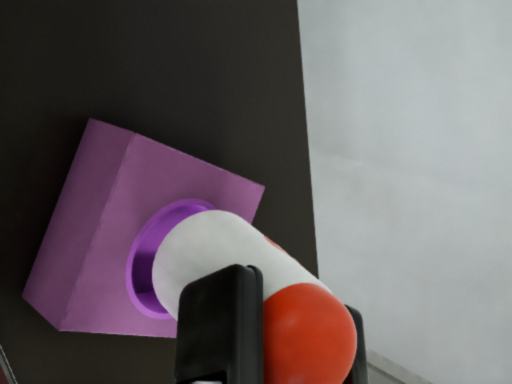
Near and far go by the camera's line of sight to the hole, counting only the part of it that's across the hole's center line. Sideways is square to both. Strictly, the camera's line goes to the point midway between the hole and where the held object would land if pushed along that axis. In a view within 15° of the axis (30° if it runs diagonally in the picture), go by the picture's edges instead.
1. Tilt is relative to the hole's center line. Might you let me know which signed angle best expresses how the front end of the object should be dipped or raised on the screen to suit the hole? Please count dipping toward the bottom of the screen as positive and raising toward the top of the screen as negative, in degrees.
+8°

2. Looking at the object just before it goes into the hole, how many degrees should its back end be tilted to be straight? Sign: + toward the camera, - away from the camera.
-11°

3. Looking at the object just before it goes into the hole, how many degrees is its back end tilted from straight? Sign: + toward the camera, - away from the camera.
+11°

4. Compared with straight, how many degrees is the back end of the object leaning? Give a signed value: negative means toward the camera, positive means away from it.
-11°

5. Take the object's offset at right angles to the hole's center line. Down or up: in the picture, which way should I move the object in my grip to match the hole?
down

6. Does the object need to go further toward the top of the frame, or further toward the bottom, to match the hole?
Further toward the bottom
